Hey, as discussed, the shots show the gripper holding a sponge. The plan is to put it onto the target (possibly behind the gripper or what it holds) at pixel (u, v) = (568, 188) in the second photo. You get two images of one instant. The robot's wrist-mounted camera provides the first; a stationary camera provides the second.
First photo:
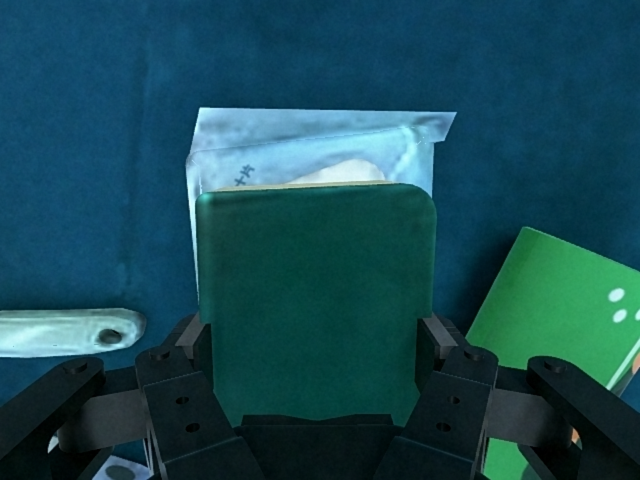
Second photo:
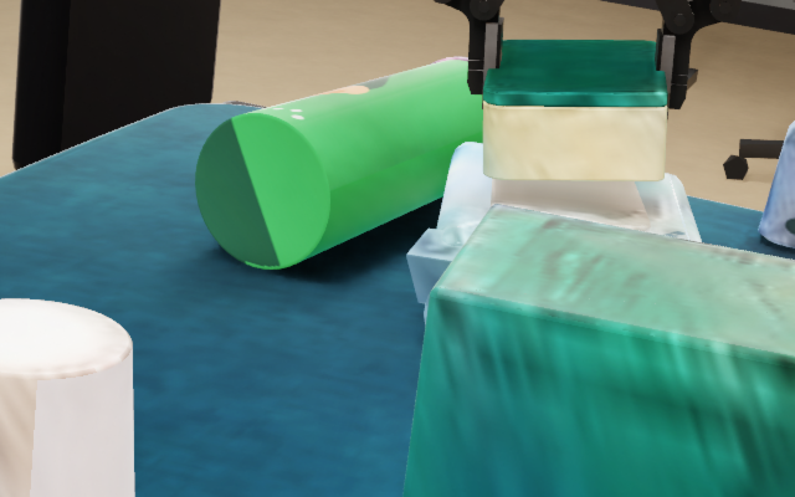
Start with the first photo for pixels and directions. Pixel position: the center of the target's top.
(314, 297)
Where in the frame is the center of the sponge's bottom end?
(311, 312)
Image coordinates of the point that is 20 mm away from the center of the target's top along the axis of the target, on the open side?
(310, 313)
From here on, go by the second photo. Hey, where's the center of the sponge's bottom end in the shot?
(574, 147)
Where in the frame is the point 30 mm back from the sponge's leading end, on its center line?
(576, 79)
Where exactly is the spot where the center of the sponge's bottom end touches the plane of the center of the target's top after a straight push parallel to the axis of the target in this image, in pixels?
(568, 187)
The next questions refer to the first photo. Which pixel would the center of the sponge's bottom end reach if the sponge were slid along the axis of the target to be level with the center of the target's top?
(314, 297)
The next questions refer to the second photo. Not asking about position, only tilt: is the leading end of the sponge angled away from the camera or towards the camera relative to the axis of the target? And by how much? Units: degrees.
Away, 1°
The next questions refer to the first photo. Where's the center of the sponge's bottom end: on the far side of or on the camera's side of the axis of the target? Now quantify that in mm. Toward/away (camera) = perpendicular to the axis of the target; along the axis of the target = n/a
Far side, 0.3 mm
